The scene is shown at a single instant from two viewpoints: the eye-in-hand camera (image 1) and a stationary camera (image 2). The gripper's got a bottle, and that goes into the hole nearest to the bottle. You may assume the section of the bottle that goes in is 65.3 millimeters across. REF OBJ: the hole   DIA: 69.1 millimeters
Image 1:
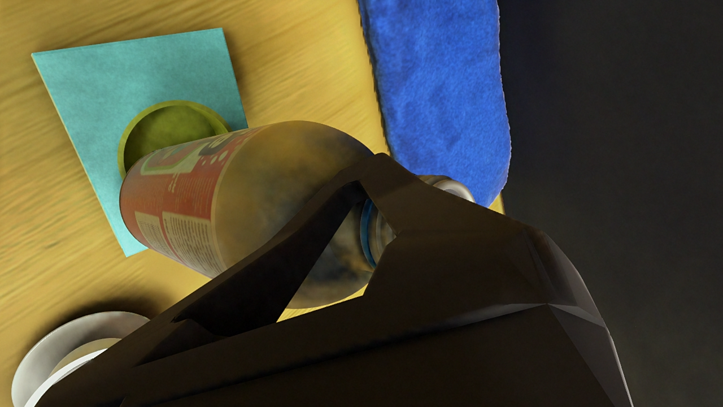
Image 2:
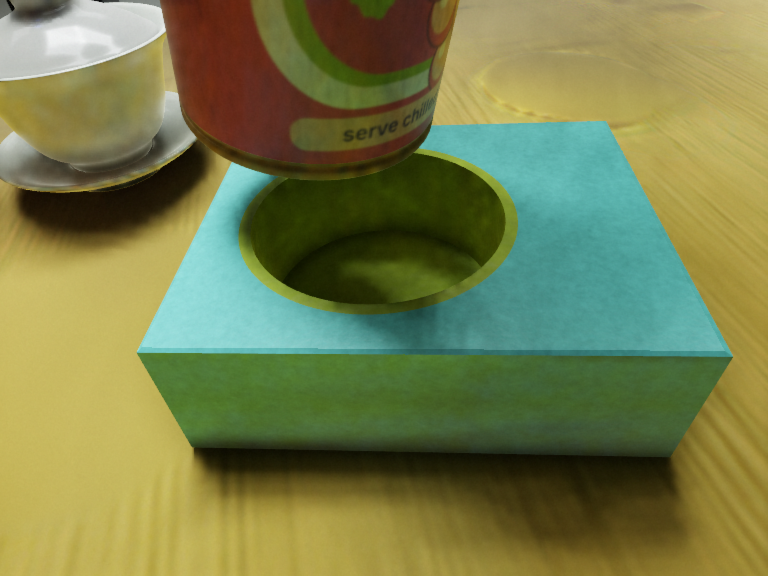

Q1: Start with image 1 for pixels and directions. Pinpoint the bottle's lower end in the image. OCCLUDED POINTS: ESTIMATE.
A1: (180, 200)
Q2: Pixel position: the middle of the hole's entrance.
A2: (184, 159)
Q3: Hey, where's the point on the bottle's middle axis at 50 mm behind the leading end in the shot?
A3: (212, 204)
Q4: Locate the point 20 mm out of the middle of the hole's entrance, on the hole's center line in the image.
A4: (193, 164)
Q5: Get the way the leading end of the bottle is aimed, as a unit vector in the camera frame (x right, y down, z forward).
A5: [-0.67, -0.04, 0.74]
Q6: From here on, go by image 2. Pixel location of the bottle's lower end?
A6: (310, 103)
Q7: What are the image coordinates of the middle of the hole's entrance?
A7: (377, 214)
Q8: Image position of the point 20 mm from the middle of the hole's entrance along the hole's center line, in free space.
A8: (372, 148)
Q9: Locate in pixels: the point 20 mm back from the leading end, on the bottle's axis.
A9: (312, 26)
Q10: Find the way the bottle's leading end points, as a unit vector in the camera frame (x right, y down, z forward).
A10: [-0.12, 0.64, 0.76]
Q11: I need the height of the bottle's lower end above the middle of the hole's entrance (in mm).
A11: 25 mm
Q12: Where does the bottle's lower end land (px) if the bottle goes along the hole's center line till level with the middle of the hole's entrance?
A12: (323, 185)
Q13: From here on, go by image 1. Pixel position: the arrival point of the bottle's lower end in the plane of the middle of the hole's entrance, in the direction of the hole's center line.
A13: (169, 191)
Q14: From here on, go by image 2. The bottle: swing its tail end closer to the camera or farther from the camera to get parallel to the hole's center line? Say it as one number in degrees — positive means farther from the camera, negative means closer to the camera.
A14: +8
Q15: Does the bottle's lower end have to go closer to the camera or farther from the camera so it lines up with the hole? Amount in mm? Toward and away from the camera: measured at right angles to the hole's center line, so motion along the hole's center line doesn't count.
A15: closer, 18 mm
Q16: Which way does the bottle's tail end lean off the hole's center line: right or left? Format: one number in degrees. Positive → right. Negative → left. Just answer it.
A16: +9
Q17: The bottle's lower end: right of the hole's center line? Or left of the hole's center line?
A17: left
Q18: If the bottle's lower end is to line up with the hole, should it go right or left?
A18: right
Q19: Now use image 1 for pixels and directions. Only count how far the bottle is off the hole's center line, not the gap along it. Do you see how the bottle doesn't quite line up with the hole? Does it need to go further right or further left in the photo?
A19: It needs to go further right.
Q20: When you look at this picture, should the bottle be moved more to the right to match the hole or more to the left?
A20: right
